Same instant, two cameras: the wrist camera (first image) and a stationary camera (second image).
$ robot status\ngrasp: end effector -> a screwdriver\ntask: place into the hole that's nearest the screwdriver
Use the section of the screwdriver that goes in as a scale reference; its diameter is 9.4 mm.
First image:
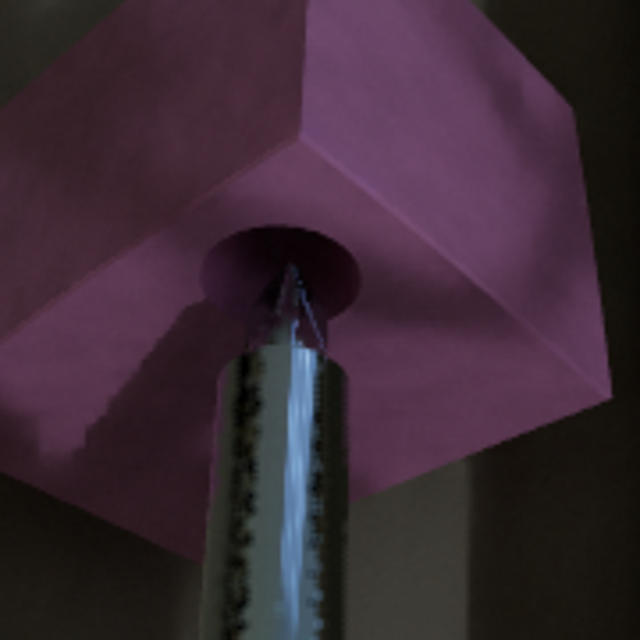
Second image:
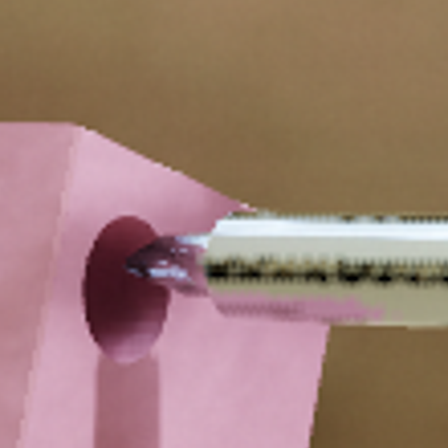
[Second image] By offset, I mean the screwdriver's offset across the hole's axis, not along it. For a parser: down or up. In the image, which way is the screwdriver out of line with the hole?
up
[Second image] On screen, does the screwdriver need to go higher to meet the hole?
No
